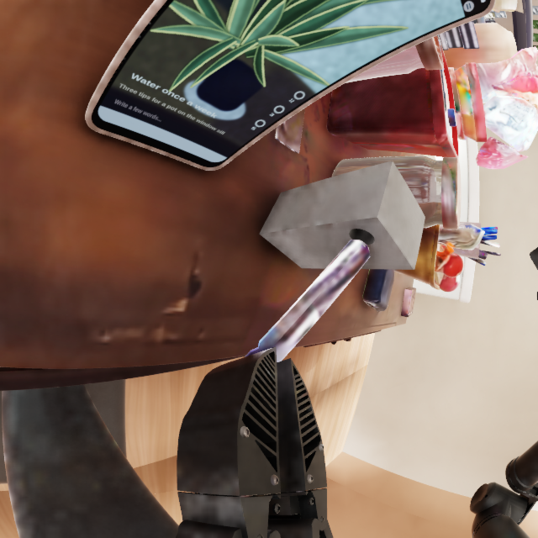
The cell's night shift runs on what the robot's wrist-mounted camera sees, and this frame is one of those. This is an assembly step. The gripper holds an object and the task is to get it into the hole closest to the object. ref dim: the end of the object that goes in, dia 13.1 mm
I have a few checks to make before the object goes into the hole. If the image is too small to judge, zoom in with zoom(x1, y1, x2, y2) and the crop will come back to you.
zoom(300, 190, 450, 340)
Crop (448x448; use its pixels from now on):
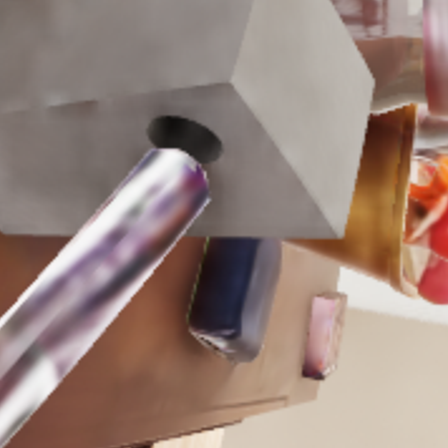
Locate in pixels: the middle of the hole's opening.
(184, 140)
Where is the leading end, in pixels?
(187, 165)
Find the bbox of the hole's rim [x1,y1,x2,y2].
[146, 115, 223, 163]
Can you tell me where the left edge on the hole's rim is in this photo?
(146, 127)
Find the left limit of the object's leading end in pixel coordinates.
(161, 145)
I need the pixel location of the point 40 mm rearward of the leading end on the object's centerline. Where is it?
(31, 348)
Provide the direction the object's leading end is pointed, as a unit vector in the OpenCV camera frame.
[0.67, -0.73, 0.10]
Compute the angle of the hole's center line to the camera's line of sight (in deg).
59 degrees
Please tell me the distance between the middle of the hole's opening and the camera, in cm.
14.3 cm
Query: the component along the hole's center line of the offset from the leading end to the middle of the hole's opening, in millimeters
4.3 mm
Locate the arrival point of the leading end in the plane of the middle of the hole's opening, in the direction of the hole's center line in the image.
(194, 144)
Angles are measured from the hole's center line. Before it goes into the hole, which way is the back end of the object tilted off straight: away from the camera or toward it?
The back end is tilted 6° away from the camera.
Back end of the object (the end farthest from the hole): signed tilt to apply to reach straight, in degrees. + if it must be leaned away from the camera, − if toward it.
-6°
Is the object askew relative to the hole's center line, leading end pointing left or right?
right
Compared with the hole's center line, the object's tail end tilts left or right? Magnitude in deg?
left, 19 degrees
